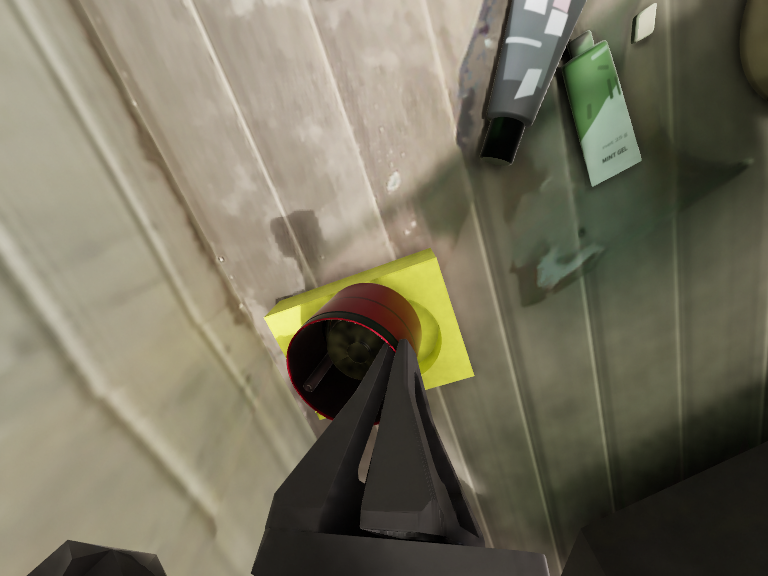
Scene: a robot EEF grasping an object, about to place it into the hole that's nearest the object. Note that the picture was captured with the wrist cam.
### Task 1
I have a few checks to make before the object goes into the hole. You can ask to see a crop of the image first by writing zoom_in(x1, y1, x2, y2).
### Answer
zoom_in(250, 200, 510, 460)
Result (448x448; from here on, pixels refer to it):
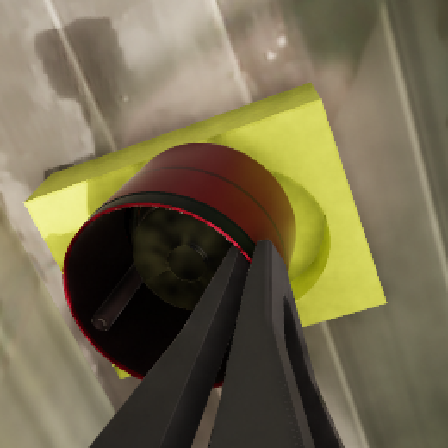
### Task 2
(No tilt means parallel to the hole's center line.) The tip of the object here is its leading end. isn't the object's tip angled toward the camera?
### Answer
yes
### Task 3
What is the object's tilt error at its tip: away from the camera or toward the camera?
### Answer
The tip is off by 2° toward the camera.
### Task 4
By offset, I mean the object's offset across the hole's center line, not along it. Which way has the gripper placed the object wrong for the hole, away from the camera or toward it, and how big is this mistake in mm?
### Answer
Toward the camera, 14.0 mm.
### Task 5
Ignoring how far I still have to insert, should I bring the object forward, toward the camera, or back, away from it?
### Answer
I should bring it back.
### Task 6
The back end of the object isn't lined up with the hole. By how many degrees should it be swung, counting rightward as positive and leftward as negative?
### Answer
+13°
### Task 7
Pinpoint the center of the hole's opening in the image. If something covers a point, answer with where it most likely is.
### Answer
(246, 244)
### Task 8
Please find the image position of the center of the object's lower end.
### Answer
(210, 222)
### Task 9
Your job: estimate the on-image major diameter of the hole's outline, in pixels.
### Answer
166 px
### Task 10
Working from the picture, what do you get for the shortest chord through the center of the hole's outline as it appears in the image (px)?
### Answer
147 px
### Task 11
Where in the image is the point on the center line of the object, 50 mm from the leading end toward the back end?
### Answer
(162, 302)
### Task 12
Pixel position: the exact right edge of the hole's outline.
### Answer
(329, 250)
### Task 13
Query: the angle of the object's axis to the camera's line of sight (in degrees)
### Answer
33 degrees
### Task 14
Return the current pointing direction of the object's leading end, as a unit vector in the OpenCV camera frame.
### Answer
[0.25, -0.34, 0.91]
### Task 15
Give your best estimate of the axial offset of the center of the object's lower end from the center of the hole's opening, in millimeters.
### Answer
9.4 mm
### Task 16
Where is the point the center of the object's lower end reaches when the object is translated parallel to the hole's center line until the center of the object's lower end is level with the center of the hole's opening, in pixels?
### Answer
(212, 211)
